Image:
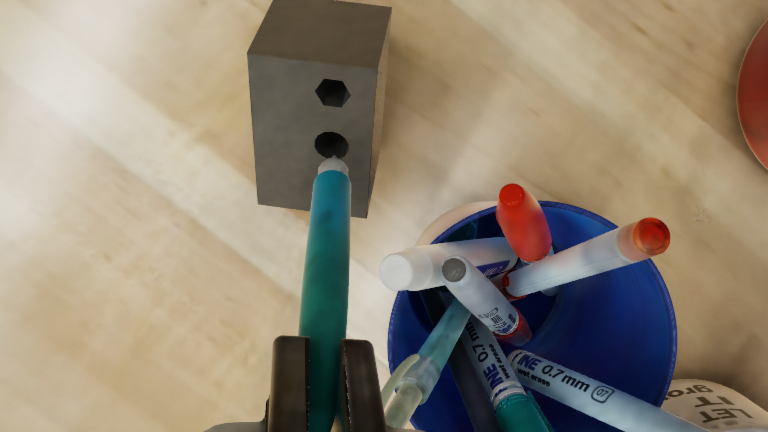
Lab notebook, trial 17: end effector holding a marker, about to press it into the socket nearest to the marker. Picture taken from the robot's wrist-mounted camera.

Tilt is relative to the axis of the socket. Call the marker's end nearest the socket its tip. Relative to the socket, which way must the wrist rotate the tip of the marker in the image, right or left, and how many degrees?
Right, 6 degrees

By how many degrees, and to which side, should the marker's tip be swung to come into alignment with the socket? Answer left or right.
6 degrees, right

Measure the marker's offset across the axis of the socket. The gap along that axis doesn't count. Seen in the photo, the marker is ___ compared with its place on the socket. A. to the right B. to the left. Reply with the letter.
A

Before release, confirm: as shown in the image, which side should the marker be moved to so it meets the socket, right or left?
Left

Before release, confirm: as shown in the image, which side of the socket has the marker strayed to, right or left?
Right

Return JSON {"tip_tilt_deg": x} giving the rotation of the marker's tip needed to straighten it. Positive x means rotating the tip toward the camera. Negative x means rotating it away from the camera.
{"tip_tilt_deg": 7}
